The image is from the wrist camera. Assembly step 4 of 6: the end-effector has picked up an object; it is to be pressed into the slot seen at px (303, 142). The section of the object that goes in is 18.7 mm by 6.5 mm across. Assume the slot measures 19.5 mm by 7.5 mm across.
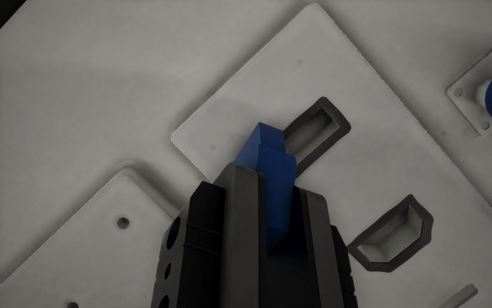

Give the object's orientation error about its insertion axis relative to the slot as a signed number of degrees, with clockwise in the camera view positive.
-21°

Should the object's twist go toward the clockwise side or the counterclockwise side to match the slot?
clockwise

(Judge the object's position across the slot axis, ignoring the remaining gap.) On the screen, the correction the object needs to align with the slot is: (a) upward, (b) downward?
(a) upward

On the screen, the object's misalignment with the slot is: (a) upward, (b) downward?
(b) downward

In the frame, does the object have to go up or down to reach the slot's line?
It has to go up in the frame.

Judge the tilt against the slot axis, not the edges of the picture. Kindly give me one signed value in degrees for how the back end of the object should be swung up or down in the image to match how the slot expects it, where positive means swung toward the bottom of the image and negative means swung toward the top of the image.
-29°

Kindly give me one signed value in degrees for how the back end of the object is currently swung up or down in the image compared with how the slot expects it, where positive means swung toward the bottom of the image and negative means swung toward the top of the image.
+29°

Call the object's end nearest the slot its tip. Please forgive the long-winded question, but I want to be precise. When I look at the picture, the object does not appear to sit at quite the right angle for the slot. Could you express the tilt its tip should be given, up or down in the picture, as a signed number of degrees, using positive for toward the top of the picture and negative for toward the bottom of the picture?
-29°

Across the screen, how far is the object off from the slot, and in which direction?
13.2 mm to the left

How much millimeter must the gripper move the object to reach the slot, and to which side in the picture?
13.2 mm to the right

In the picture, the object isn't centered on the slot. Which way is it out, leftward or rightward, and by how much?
Leftward, 13.2 mm
